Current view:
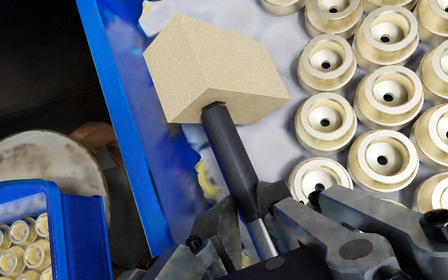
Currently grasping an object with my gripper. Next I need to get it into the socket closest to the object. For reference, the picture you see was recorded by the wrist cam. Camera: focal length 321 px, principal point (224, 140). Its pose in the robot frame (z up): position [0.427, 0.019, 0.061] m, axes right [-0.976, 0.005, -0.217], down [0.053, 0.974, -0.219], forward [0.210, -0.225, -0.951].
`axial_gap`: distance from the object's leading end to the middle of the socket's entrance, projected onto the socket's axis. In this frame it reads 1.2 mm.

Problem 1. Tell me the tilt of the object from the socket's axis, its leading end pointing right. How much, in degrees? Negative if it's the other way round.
-1
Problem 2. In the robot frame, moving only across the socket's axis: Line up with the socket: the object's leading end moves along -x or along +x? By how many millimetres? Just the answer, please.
0.4 mm -x
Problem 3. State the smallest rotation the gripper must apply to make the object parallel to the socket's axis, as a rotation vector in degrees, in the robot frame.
[0, 0, -1]
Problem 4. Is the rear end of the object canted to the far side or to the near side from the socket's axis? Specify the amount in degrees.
1° to the near side
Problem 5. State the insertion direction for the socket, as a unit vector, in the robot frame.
[0.37, -0.93, 0.00]
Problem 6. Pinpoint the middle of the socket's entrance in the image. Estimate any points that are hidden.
(212, 108)
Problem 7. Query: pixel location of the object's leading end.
(211, 109)
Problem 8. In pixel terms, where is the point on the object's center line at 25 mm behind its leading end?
(228, 148)
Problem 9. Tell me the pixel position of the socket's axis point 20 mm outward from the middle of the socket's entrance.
(225, 139)
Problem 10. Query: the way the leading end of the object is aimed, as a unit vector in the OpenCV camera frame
[-0.37, -0.88, 0.30]
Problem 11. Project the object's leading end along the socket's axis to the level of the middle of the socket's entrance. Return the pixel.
(210, 107)
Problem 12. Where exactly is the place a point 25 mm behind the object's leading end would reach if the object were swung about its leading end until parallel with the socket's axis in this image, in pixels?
(227, 148)
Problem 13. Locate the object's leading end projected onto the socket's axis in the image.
(213, 110)
